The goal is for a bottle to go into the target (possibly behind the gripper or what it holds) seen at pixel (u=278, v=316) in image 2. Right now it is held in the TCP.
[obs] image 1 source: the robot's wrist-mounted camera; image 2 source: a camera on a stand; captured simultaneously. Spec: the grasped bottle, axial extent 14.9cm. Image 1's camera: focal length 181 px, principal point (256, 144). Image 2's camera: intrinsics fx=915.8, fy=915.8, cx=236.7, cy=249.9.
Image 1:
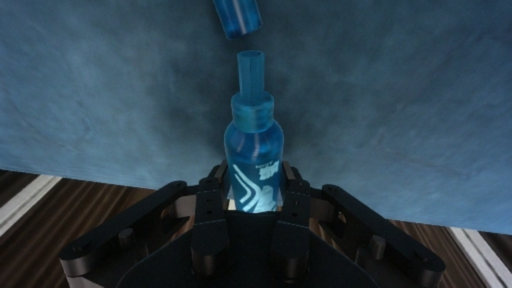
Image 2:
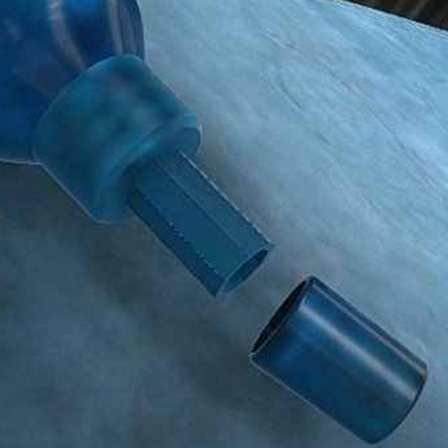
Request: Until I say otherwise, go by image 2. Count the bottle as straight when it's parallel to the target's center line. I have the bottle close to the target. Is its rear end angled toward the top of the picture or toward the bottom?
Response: Top
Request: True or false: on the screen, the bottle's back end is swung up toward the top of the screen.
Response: True
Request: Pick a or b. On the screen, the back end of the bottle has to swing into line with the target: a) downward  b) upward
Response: a
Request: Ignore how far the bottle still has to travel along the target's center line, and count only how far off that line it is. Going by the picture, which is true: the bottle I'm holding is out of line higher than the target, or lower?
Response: higher
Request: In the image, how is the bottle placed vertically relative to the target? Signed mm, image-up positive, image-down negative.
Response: +3 mm
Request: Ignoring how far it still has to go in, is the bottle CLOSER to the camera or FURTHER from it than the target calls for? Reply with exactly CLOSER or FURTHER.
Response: CLOSER
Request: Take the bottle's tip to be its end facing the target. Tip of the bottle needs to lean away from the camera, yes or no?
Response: Yes
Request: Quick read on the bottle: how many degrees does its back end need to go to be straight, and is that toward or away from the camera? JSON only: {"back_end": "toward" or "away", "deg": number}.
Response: {"back_end": "toward", "deg": 14.8}
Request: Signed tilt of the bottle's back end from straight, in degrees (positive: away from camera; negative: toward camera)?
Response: +14.8°
